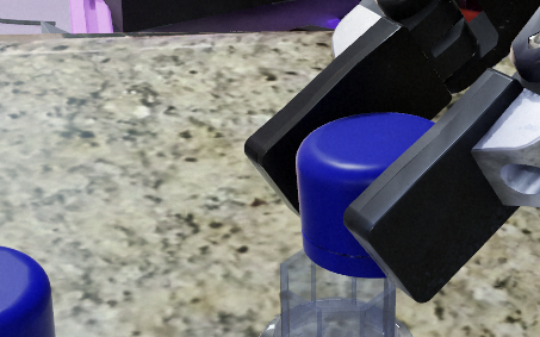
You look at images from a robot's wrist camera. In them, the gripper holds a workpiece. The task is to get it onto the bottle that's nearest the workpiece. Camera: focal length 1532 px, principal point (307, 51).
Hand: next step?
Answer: Swing the workpiece's rear end 5° right and 9° towards the camera, pivoting on its leading end. Shift the workpiece 0.82 cm left and 1.22 cm away from the camera. Then slide it straight on.
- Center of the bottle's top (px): (337, 275)
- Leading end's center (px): (382, 240)
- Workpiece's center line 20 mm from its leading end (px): (375, 140)
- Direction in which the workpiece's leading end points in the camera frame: [0.08, 0.93, 0.35]
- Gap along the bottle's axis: 1.77 cm
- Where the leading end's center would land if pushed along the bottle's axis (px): (379, 316)
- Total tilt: 10°
